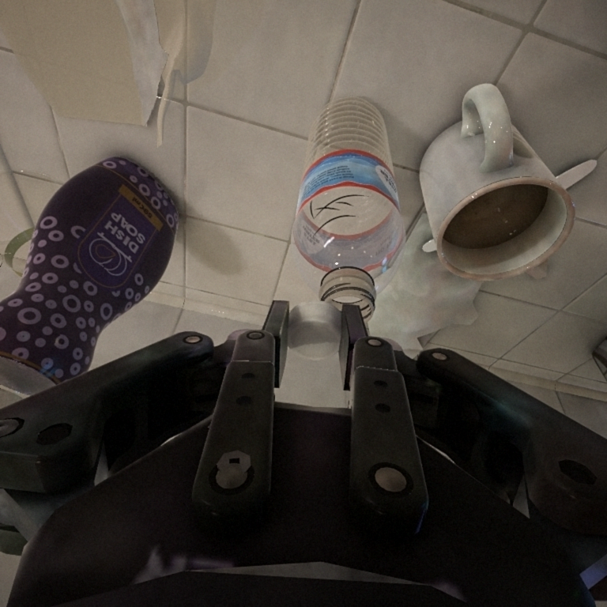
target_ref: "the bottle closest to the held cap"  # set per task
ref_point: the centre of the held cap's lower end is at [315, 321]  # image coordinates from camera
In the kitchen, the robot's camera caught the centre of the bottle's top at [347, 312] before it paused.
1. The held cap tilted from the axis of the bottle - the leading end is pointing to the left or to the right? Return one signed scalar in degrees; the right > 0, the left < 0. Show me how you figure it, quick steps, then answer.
Leading end at [315, 321]
10 mm back along its center line: [314, 337]
If it were straight, that would be at [314, 339]
The difference has a component of 0.2 px to the right
At about 2.28 px/mm, that's 0.2 / 2.28 = 0.1 mm
Its back end leans asin(0.1 / 10) = 1° that way, so its leading end points to the left
=> -1
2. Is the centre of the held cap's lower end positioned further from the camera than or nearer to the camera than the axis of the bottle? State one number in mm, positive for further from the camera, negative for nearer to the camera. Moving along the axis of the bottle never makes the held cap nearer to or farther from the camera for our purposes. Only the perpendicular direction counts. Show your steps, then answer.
Leading end at [315, 321], bottle at [347, 312]
Gap along the axis ≈ 4.9 mm
Pushed straight on, it lands at [316, 313]
Its miss has a component of 2.0 px further from the camera
Scale that way ≈ 1.4 px/mm
Offset = 2.0 / 1.4 = 1.4 mm
=> +1.4
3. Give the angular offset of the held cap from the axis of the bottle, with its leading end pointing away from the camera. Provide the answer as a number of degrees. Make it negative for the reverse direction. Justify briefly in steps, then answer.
If it were straight, the held cap would be seen about 51° from end-on
It's seen about 43° from end-on
Its back end leans 51 - 43 = 8° nearer to the camera, so its leading end points further from the camera
=> +8
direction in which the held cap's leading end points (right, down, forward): [0.08, -0.65, 0.76]
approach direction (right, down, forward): [0.08, -0.74, 0.66]
